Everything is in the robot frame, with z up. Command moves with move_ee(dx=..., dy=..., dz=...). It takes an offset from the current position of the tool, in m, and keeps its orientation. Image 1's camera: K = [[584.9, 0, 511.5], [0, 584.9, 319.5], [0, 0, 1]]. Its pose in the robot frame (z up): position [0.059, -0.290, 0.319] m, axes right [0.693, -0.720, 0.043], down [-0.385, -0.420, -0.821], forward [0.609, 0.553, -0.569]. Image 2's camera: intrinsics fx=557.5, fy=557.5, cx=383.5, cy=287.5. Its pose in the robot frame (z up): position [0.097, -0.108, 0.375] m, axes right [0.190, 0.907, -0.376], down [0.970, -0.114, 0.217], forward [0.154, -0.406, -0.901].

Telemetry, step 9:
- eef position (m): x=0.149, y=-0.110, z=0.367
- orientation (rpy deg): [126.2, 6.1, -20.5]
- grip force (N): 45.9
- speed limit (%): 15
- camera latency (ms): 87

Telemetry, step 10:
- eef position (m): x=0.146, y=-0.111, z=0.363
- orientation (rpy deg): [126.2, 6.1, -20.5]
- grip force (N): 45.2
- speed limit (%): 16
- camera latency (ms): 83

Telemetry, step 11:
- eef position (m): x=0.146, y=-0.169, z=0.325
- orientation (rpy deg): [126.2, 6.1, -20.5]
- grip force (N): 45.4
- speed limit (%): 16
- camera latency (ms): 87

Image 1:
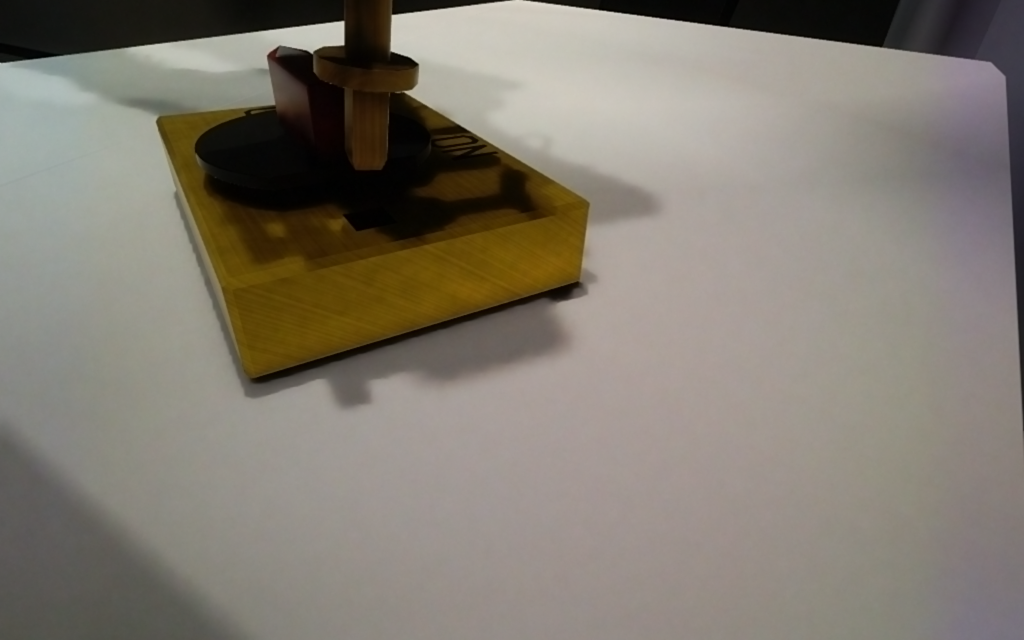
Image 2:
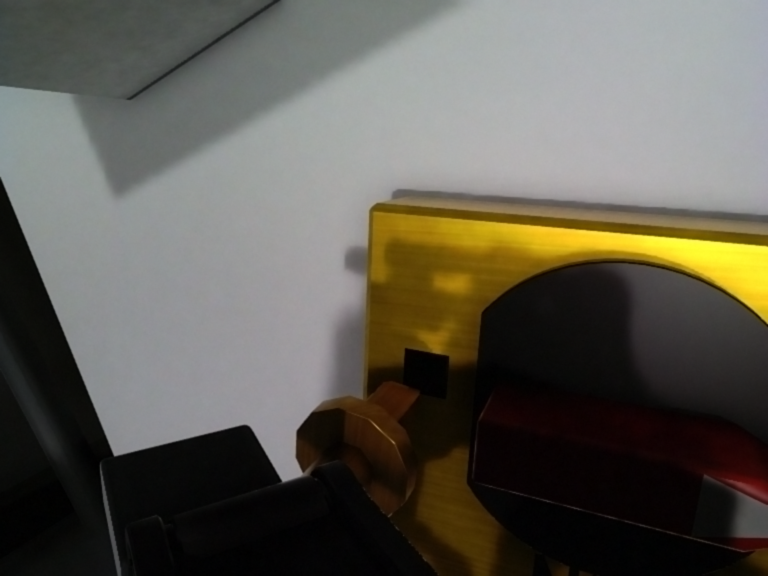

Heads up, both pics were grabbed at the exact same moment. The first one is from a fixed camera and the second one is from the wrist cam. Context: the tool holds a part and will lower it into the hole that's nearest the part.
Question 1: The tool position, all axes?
x=0.146, y=-0.169, z=0.325
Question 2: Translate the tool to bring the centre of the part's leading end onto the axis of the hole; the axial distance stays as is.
move_ee(dx=0.000, dy=0.000, dz=0.000)
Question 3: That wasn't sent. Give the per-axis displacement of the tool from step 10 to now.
x=0.000, y=-0.058, z=-0.038
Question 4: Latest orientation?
[126.2, 6.1, -20.5]
